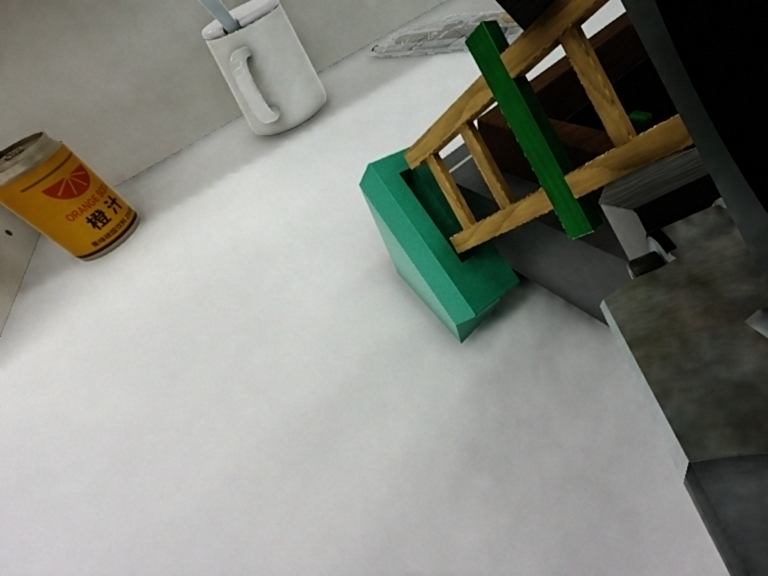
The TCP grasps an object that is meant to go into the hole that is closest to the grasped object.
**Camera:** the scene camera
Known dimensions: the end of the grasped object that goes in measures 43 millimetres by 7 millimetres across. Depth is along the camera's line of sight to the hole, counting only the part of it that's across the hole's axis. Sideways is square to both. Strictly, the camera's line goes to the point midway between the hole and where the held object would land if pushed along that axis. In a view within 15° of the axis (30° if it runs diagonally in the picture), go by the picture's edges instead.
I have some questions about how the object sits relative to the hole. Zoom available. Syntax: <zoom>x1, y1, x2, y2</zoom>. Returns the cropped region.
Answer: <zoom>270, 0, 690, 420</zoom>
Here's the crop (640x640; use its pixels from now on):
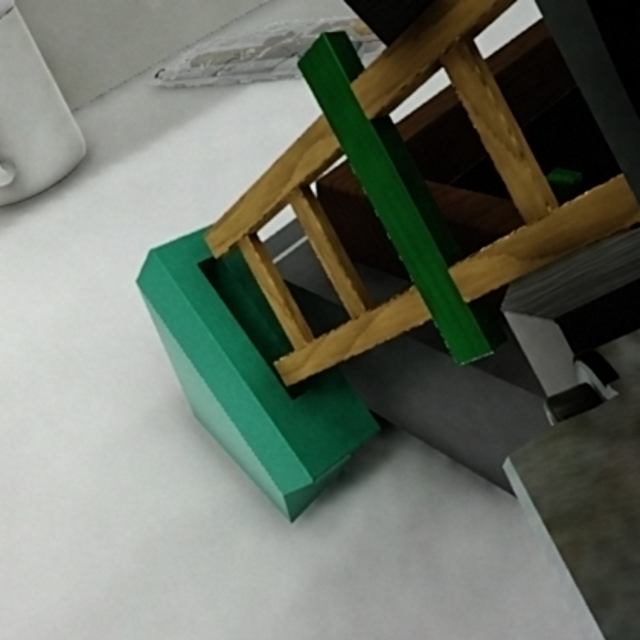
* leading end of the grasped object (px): (253, 307)
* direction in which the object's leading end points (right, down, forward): [-0.48, 0.23, 0.84]
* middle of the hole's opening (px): (254, 325)
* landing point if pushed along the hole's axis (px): (244, 318)
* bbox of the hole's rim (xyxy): [196, 254, 312, 400]

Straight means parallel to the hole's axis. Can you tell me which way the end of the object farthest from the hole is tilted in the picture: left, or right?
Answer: Right

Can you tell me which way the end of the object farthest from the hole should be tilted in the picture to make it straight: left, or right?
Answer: Left
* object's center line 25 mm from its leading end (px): (324, 257)
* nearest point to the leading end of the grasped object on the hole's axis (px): (263, 315)
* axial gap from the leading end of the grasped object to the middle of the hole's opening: 5.1 mm
